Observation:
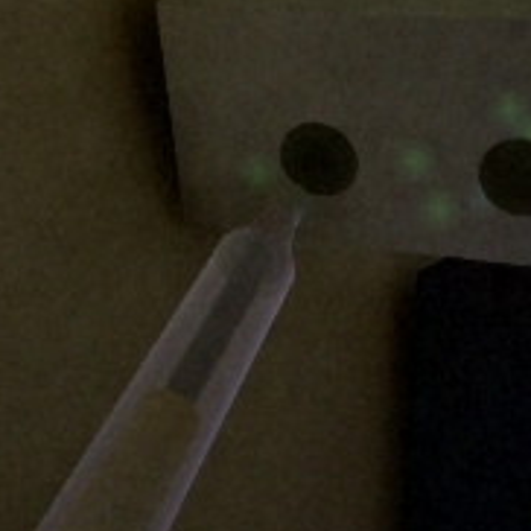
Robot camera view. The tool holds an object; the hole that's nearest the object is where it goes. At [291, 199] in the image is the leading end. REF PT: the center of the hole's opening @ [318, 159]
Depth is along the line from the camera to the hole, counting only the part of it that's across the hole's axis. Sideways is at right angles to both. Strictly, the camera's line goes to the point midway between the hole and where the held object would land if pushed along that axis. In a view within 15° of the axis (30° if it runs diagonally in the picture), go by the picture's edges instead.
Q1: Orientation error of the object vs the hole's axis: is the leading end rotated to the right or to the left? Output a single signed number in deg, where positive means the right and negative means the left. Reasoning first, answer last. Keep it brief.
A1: Leading end at [291, 199]
50 mm back along its center line: [145, 457]
If it were straight, that would be at [121, 445]
The difference has a component of 26.3 px to the right
At about 10.43 px/mm, that's 26.3 / 10.43 = 2.5 mm
Its back end leans asin(2.5 / 50) = 3° that way, so its leading end points to the left
Answer: -3

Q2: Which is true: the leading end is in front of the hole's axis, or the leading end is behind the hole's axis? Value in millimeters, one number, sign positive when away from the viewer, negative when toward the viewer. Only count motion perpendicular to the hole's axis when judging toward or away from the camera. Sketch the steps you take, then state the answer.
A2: Leading end at [291, 199], hole at [318, 159]
Gap along the axis ≈ 12.9 mm
Pushed straight in, it lands at [320, 157]
Its miss has a component of 2.9 px toward the viewer
Scale that way ≈ 5.68 px/mm
Offset = 2.9 / 5.68 = 0.5 mm
Answer: -0.5

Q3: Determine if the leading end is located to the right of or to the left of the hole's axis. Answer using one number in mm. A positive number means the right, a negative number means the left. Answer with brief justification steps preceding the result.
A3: Leading end at [291, 199], hole at [318, 159]
Gap along the axis ≈ 12.9 mm
Pushed straight in, it lands at [320, 157]
Its miss has a component of 0.4 px to the right
Scale that way ≈ 6.77 px/mm
Offset = 0.4 / 6.77 = 0.1 mm
Answer: 0.1
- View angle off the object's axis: 35 degrees
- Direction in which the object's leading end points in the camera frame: [0.31, -0.40, 0.86]
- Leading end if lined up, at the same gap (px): [289, 201]
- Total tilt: 3 degrees
